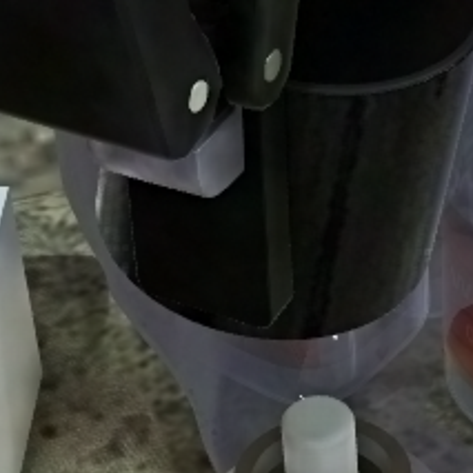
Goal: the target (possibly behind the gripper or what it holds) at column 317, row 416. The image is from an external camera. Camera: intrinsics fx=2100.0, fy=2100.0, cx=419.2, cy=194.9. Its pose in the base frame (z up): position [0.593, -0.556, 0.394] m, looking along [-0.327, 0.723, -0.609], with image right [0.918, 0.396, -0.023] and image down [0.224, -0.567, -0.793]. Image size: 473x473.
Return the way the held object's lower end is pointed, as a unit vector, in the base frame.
[-0.22, 0.00, -0.98]

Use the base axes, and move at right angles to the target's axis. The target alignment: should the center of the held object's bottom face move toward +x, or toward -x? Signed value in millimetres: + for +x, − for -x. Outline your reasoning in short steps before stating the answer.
Move to the right ≈ 5.5 mm, along [0.87, 0.49, 0.00]
Move away from the viewer ≈ -6.1 mm, along [-0.49, 0.87, 0.00]
x: 5.5 × 0.87 + -6.1 × -0.49 = 7.8 mm
Answer: 7.8

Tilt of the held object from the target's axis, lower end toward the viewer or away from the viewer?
Away

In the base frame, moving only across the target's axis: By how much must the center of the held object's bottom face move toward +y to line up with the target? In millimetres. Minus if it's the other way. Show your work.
Move to the right ≈ 5.5 mm, along [0.87, 0.49, 0.00]
Move away from the viewer ≈ -6.1 mm, along [-0.49, 0.87, 0.00]
y: 5.5 × 0.49 + -6.1 × 0.87 = -2.6 mm
Answer: -2.6

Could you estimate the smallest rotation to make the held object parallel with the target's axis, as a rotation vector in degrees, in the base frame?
[0, -13, 0]

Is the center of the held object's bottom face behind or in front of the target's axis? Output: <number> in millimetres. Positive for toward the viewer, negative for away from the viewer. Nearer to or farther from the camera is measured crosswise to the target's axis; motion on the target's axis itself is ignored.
-6.1

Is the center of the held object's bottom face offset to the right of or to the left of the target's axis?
Left

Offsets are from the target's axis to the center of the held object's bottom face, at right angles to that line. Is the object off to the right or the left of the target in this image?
The left

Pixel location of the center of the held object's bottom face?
(266, 217)

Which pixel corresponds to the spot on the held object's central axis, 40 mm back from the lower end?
(302, 13)

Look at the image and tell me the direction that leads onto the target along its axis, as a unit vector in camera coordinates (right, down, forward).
[0.02, 0.79, 0.61]

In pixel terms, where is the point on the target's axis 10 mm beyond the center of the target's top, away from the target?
(313, 370)

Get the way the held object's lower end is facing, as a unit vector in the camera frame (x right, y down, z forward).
[-0.18, 0.73, 0.66]

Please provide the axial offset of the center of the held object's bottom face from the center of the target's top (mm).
37.1 mm

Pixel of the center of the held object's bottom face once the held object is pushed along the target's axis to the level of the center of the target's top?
(281, 394)
